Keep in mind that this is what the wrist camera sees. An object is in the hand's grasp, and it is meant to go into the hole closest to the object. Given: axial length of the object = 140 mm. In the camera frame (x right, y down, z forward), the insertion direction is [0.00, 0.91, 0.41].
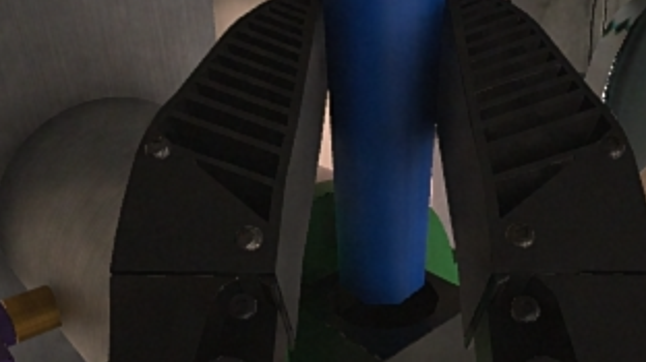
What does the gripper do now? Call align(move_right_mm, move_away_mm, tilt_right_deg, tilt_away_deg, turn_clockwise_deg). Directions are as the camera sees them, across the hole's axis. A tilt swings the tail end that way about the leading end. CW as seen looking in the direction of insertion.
align(0.5, -2.6, 0, 15, 0)
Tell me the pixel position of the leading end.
(381, 275)
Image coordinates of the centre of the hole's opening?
(383, 296)
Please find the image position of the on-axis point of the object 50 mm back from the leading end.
(382, 112)
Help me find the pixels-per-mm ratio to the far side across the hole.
2.1
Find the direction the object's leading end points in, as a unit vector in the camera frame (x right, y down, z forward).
[0.01, 0.77, 0.63]
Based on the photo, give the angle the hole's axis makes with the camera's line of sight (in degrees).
56.8 degrees
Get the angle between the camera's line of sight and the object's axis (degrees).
44.0 degrees
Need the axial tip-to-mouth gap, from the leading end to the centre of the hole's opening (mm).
5 mm
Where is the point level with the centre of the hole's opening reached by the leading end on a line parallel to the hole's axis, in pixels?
(381, 291)
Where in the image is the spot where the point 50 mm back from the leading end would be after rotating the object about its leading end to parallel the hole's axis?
(383, 90)
